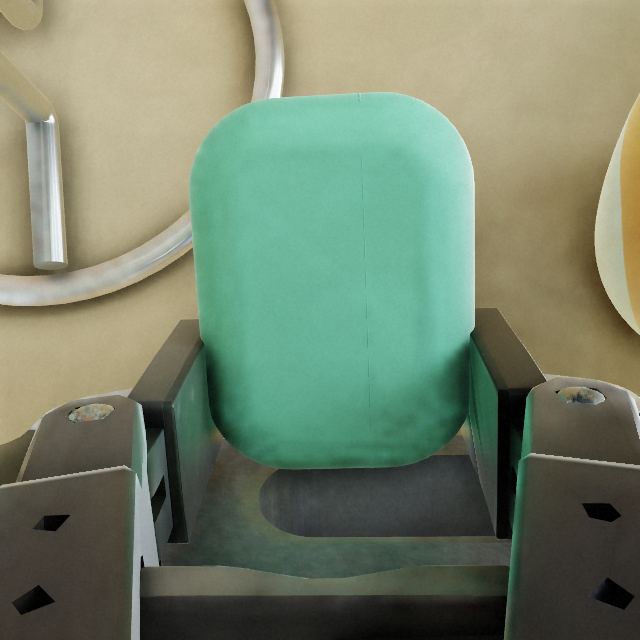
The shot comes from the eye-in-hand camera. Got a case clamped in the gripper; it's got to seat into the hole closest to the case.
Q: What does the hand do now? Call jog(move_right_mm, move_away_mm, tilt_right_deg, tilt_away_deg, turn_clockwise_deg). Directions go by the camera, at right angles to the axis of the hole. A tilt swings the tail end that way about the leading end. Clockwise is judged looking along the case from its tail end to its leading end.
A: jog(10.1, -3.5, 1, -6, 0)
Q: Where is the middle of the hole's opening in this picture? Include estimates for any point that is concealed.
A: (402, 492)
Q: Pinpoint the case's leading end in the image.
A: (341, 462)
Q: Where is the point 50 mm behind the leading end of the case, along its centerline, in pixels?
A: (329, 164)
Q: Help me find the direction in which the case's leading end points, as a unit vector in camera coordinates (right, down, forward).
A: [0.04, 0.98, 0.19]
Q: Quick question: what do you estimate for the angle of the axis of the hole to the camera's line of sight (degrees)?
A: 58 deg
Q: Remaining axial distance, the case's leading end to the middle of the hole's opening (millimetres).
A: 3.6 mm
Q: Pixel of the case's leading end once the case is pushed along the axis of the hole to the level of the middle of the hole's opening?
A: (342, 481)
